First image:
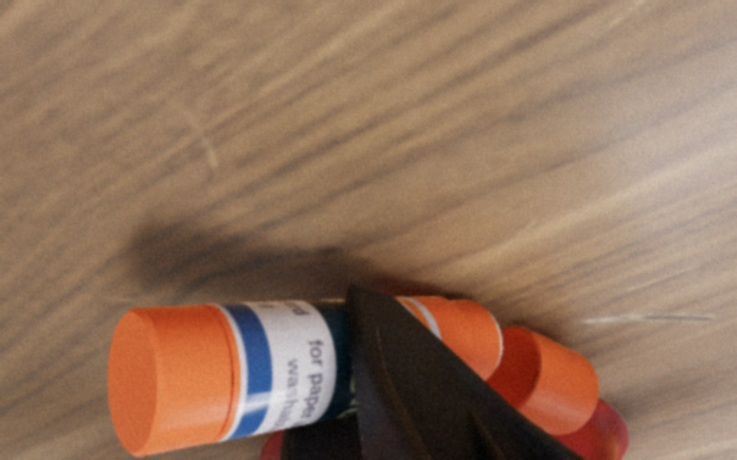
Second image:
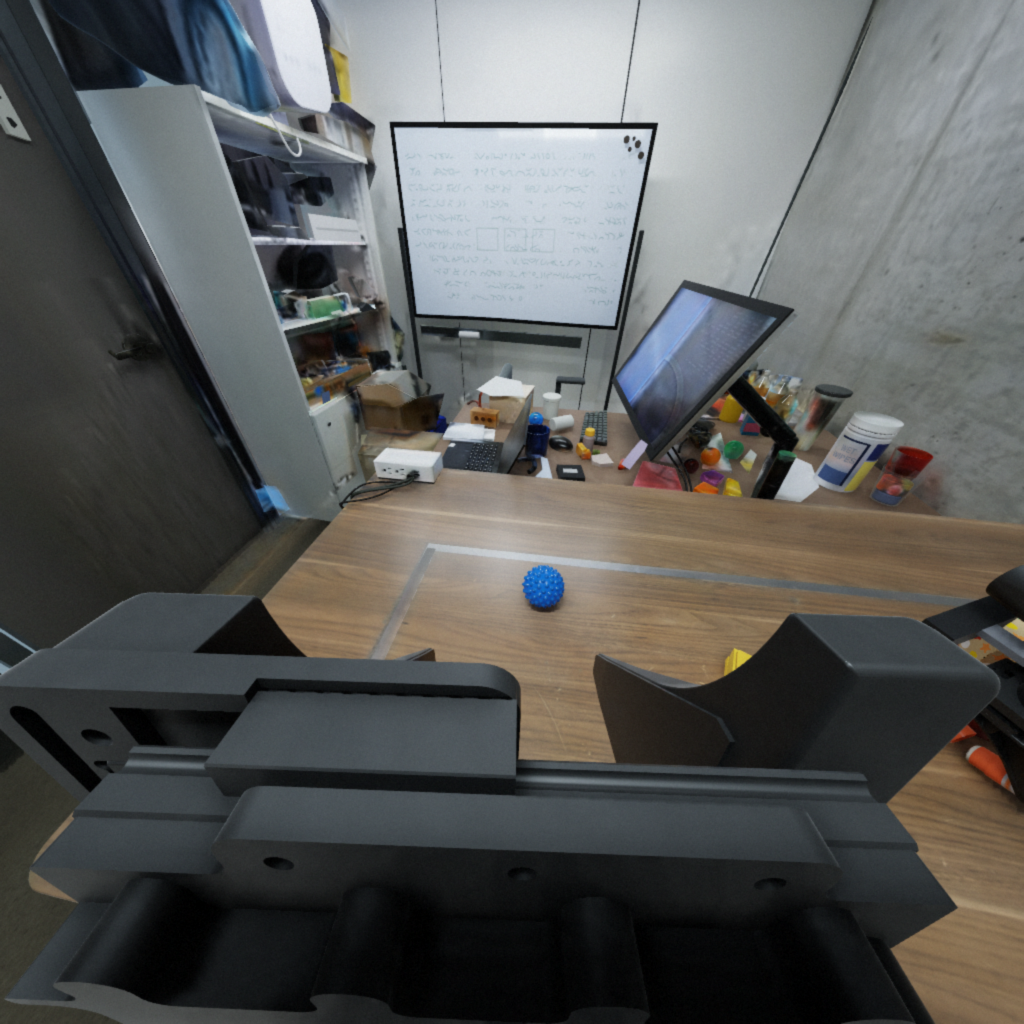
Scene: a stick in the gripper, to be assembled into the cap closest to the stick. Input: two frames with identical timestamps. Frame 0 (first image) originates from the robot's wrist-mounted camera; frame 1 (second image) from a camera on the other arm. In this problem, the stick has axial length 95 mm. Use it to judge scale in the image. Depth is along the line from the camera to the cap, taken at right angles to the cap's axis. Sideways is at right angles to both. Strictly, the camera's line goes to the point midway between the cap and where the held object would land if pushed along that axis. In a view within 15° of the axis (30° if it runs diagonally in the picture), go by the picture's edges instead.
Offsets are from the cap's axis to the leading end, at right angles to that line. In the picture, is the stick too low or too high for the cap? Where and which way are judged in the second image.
It's too low in the picture.

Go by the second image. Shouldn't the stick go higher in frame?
Yes
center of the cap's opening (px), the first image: (505, 368)
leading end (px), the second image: (972, 752)
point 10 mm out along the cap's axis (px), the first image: (480, 358)
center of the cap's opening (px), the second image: (963, 738)
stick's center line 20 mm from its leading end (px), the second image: (999, 769)
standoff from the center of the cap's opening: 1.24 cm
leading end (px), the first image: (474, 341)
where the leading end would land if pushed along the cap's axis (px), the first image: (504, 353)

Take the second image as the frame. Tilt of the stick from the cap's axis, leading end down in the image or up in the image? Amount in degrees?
down, 19.2°

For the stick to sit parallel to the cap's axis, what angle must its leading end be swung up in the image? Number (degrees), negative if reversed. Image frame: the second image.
19.2
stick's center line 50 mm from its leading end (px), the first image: (332, 357)
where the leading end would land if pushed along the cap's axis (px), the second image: (959, 739)

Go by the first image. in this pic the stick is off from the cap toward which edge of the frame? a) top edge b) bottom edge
a

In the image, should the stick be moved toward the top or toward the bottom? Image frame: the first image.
Bottom
